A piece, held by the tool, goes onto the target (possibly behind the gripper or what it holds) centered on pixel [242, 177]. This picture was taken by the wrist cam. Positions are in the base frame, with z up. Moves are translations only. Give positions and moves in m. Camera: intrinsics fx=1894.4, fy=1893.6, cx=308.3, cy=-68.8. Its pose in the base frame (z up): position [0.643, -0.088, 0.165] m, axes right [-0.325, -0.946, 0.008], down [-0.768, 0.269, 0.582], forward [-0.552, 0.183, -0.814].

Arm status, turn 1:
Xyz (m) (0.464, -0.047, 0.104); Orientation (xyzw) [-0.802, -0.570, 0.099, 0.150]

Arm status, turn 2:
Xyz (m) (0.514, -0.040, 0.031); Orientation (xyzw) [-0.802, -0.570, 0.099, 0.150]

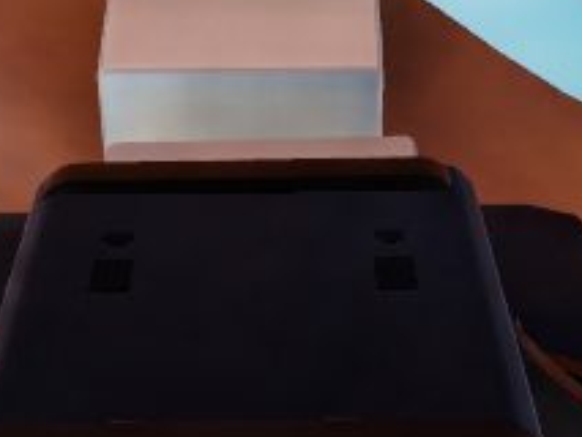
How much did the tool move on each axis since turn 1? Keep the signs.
(0.050, 0.007, -0.073)
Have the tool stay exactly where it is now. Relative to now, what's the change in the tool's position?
(0.000, 0.000, 0.000)
